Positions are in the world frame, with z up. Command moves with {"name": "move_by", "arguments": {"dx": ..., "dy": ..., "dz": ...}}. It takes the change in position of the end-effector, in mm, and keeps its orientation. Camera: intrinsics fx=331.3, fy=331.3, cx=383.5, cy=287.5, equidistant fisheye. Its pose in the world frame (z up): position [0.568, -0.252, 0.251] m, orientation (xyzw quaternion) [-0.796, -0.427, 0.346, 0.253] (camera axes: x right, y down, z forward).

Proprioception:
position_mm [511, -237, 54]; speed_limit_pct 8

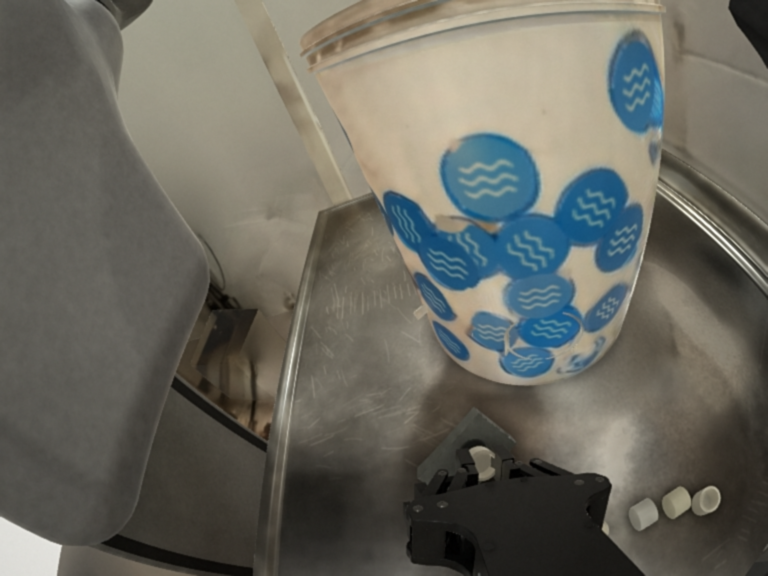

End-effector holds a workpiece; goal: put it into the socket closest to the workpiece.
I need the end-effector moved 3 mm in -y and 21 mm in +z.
{"name": "move_by", "arguments": {"dx": 0, "dy": -3, "dz": 21}}
